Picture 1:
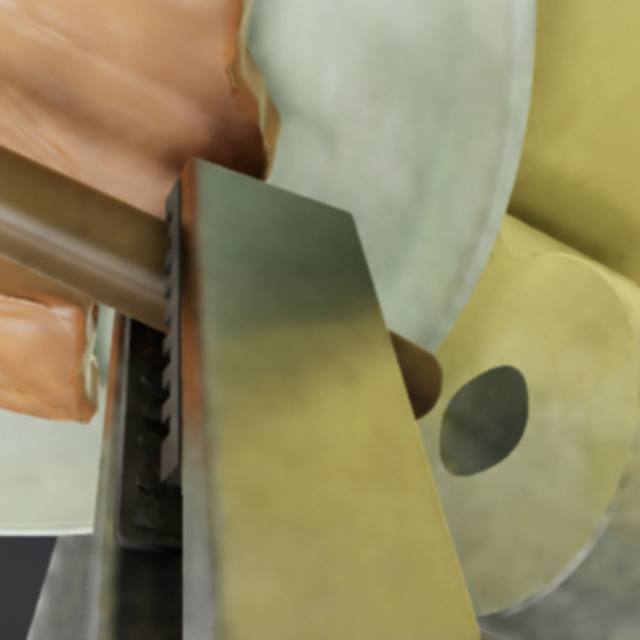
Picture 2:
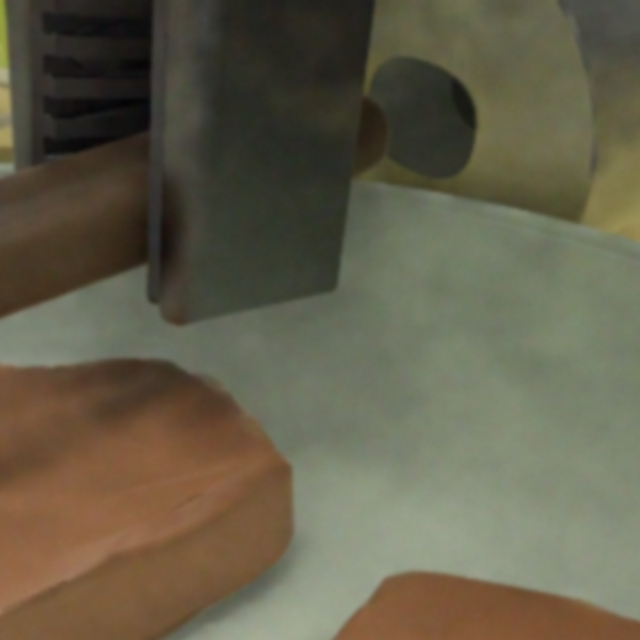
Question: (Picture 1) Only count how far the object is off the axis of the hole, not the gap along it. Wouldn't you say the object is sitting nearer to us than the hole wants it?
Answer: Yes
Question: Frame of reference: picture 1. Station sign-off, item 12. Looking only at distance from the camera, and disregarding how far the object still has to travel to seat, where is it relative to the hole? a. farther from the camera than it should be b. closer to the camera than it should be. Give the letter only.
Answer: b
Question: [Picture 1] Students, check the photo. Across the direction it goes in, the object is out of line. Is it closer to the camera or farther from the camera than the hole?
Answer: Closer
